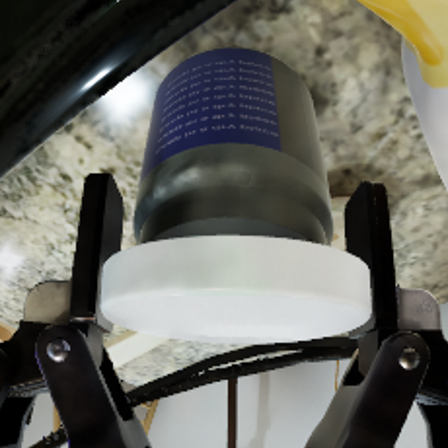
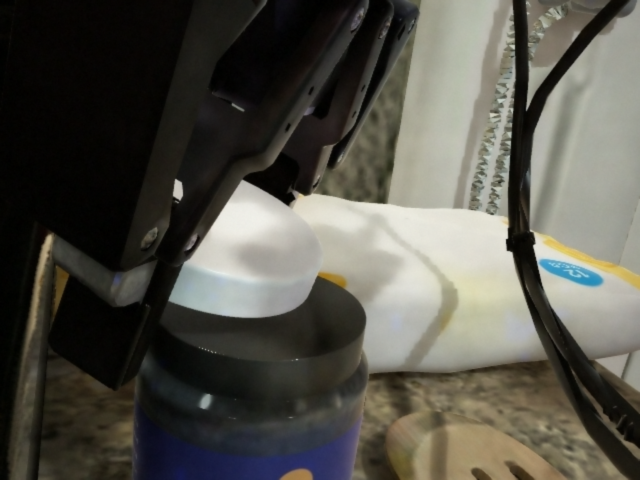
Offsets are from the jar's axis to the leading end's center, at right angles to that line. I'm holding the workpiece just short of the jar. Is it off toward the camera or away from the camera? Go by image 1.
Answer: It's off toward the camera.
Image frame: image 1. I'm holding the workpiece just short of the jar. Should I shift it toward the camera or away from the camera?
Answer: I should shift it away from the camera.
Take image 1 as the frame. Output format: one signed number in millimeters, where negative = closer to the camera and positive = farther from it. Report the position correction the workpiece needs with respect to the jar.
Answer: 19.6
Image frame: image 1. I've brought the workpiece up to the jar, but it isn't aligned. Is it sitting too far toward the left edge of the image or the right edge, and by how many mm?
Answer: The right edge, 0.8 mm
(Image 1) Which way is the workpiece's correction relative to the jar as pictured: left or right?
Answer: Left
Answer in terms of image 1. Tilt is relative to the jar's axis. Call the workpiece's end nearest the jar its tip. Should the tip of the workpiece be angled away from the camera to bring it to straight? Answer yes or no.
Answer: yes
